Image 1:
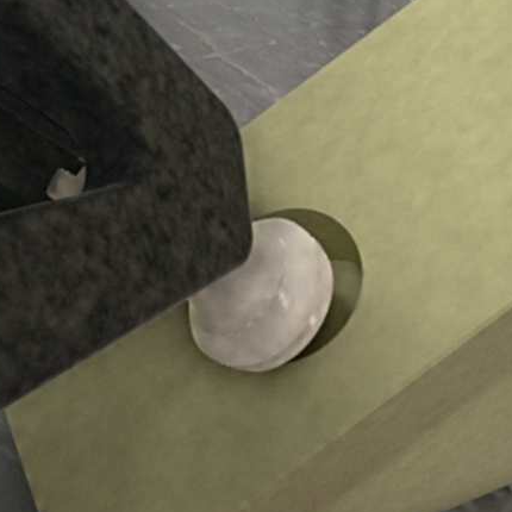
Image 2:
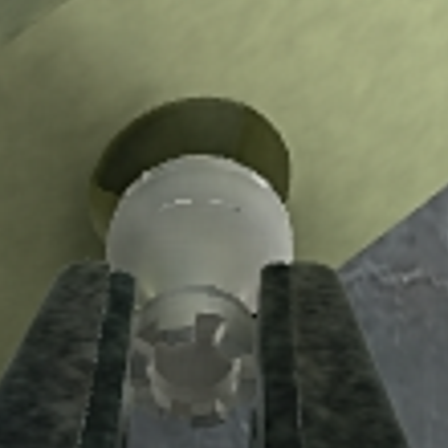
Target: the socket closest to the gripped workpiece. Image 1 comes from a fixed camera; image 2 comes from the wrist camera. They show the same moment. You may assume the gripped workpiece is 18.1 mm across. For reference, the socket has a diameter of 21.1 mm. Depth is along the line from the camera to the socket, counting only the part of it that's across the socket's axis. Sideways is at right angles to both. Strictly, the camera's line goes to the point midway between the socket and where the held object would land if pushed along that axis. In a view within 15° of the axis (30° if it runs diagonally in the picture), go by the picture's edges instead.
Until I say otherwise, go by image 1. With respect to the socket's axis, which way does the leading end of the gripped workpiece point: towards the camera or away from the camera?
towards

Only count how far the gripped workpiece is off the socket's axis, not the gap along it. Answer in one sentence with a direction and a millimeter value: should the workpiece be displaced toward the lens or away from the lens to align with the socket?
It should be displaced 2.8 mm away from the lens.

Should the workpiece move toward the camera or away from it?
away
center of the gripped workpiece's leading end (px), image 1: [274, 303]
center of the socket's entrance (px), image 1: [281, 282]
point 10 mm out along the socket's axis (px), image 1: [248, 249]
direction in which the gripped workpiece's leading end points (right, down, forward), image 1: [0.54, 0.44, 0.72]
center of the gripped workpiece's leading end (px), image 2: [200, 231]
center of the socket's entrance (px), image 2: [191, 189]
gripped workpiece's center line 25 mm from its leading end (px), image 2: [193, 359]
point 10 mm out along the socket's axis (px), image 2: [217, 238]
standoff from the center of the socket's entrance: 2.5 mm
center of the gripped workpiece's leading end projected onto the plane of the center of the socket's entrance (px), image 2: [194, 219]
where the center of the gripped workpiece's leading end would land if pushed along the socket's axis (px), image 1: [282, 310]

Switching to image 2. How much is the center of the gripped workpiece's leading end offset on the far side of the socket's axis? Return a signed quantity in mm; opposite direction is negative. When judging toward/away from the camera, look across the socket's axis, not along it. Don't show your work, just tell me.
3.5

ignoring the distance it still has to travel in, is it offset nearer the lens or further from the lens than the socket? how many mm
further from the lens, 3.5 mm
